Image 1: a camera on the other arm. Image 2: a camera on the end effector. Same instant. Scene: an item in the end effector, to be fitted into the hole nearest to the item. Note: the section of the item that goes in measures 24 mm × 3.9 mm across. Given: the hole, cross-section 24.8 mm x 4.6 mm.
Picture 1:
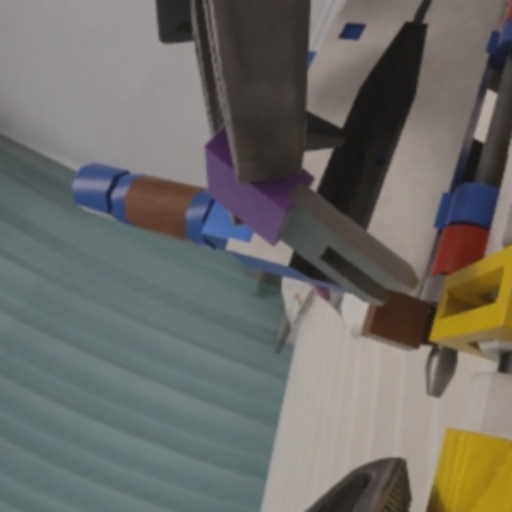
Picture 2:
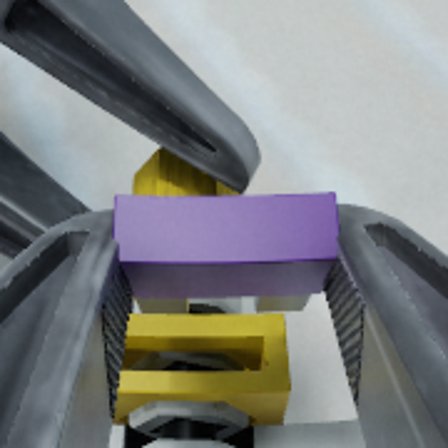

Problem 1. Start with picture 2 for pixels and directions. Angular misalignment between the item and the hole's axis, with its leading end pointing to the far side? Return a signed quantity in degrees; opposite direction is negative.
16
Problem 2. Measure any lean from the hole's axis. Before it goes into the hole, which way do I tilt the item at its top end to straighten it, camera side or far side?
Far side
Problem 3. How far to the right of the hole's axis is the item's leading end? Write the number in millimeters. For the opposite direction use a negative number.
5
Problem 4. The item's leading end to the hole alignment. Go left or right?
left
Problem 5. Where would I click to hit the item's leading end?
(221, 305)
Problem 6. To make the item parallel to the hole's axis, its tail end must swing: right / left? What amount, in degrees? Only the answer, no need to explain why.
0 degrees
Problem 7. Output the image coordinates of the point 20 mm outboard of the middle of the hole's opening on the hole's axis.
(185, 299)
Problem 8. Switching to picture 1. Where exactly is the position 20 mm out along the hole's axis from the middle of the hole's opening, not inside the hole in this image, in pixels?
(369, 257)
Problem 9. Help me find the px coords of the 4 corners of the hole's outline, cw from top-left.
(447, 290), (504, 266), (496, 301), (440, 318)
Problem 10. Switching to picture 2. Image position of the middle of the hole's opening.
(187, 354)
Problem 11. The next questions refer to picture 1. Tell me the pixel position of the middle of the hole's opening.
(469, 295)
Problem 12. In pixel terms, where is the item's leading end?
(398, 295)
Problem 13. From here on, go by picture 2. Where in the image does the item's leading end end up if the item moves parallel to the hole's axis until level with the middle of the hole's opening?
(220, 337)
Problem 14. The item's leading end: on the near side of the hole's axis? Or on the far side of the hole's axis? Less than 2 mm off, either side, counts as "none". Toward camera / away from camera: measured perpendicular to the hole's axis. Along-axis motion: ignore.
far side
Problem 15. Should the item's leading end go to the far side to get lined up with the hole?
no
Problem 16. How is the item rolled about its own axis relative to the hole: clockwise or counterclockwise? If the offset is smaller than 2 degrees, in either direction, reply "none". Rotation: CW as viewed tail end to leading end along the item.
none
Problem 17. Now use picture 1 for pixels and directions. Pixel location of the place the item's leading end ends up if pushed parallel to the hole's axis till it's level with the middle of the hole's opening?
(453, 315)
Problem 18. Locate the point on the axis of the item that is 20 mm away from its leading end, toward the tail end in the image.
(312, 231)
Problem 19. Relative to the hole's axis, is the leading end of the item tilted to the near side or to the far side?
near side
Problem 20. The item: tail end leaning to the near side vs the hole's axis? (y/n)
no
